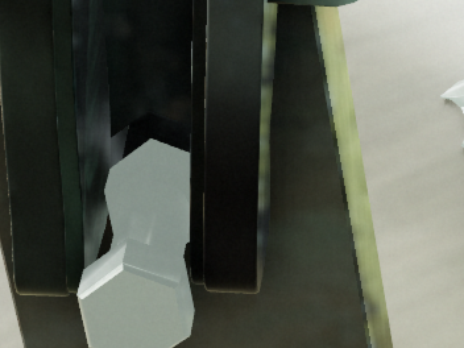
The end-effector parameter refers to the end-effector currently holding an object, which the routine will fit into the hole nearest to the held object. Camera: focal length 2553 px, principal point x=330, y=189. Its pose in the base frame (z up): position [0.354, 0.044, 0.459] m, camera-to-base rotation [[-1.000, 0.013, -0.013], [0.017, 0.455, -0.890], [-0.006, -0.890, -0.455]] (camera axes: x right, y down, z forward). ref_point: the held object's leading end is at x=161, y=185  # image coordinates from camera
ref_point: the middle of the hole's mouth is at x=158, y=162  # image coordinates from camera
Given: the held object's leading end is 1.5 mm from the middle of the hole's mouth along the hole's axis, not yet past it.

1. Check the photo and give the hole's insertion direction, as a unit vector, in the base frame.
[-0.04, -1.00, 0.00]
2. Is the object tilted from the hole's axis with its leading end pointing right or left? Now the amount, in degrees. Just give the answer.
1.0 deg right
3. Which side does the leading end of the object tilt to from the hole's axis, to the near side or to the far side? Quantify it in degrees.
0.7 deg to the far side
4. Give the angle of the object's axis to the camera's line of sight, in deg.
26.7
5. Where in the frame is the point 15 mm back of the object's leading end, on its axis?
x=147, y=248
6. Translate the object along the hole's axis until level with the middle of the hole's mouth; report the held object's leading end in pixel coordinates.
x=162, y=179
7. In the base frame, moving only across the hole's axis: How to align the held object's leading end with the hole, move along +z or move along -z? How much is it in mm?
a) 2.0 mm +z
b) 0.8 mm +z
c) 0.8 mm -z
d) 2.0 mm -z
a
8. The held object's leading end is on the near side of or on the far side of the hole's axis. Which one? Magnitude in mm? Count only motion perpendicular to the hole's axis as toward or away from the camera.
1.9 mm to the far side
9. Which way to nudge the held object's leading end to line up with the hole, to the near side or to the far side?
Near side
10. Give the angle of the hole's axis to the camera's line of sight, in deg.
26.9
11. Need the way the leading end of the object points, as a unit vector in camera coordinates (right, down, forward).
[0.03, -0.44, 0.90]
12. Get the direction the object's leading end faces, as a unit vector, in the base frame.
[-0.05, -1.00, -0.02]
